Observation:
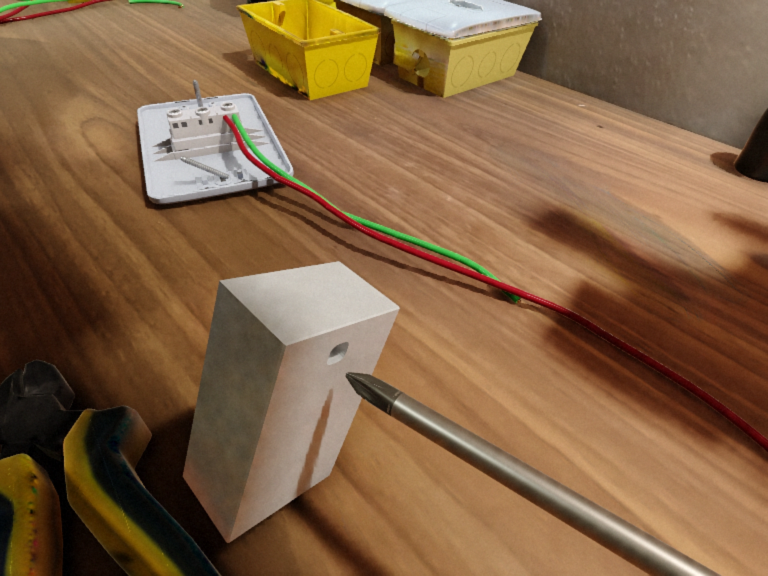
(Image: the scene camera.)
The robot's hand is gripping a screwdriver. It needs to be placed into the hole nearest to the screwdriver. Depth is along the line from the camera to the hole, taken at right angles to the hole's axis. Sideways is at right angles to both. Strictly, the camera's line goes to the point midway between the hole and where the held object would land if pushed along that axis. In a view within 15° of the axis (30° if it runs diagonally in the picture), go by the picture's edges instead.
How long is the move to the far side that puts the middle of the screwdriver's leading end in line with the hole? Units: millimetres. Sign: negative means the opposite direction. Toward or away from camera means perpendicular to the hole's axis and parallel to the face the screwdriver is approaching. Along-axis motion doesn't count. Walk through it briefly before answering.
Leading end at (346, 374), hole at (338, 353)
Gap along the axis ≈ 3.1 mm
Pushed straight in, it lands at (338, 366)
Its miss has a component of 8.9 px to the far side
Scale that way ≈ 1.88 px/mm
Offset = 8.9 / 1.88 = 4.7 mm
=> -4.7
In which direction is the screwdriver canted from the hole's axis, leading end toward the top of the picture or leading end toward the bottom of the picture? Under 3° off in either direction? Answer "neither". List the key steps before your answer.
Leading end at (346, 374)
50 mm back along its center line: (551, 496)
If it were straight, that would be at (525, 540)
The difference has a component of 50.2 px toward the top of the picture
At about 5.43 px/mm, that's 50.2 / 5.43 = 9.2 mm
Its tail end leans asin(9.2 / 50) = 11° that way, so its leading end points toward the bottom of the picture
=> Down
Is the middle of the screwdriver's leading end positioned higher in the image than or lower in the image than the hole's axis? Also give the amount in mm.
Lower, 2.2 mm
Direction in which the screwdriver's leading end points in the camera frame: [-0.81, -0.37, 0.46]
